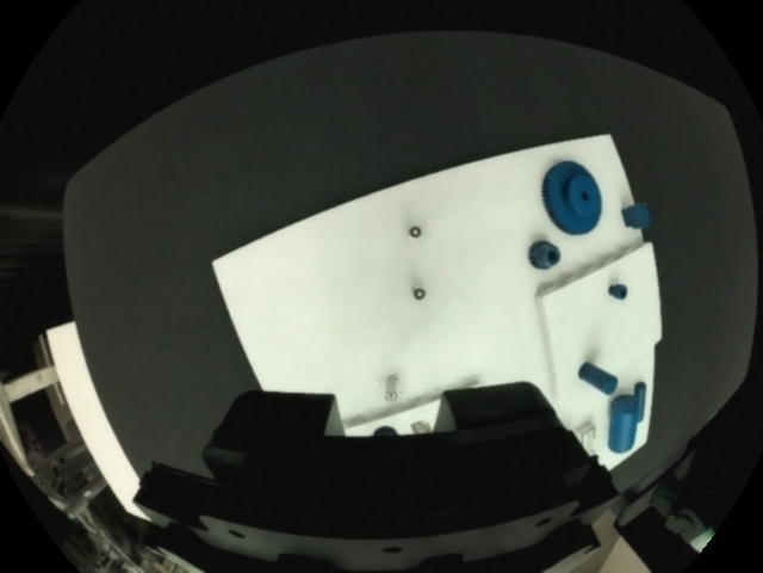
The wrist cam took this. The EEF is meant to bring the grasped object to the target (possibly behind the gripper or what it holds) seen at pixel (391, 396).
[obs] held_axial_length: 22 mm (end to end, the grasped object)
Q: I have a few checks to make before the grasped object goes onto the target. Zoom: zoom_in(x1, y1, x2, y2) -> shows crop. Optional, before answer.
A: zoom_in(330, 350, 450, 470)
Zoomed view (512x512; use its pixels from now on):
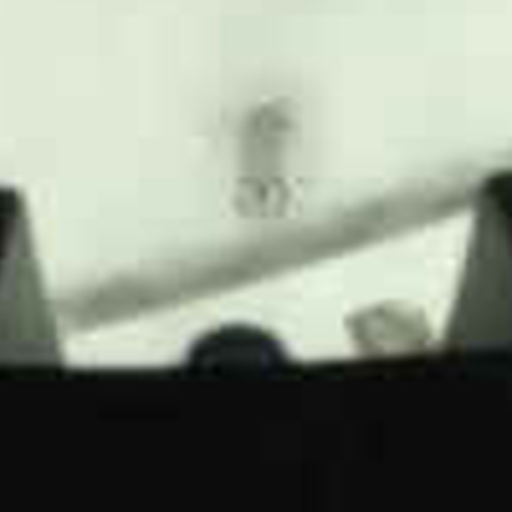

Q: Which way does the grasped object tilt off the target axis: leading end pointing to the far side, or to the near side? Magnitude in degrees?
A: Unclear from this view: probably between 15.0° to the near side and 17.0° to the far side. I'd look again from closer, or from another side.

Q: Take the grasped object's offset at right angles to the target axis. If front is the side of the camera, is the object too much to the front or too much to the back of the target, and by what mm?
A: Too much to the back, 1.8 mm.

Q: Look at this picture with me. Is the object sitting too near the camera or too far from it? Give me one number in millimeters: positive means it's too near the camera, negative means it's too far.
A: -1.8 mm

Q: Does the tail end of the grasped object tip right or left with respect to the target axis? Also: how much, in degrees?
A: Hard to tell from this view: somewhere between 25.0° left and 7.0° right. A closer look or another angle would help.
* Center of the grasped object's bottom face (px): (236, 362)
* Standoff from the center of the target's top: 45.6 mm
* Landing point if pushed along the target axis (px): (231, 210)
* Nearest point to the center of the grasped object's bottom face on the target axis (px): (275, 349)
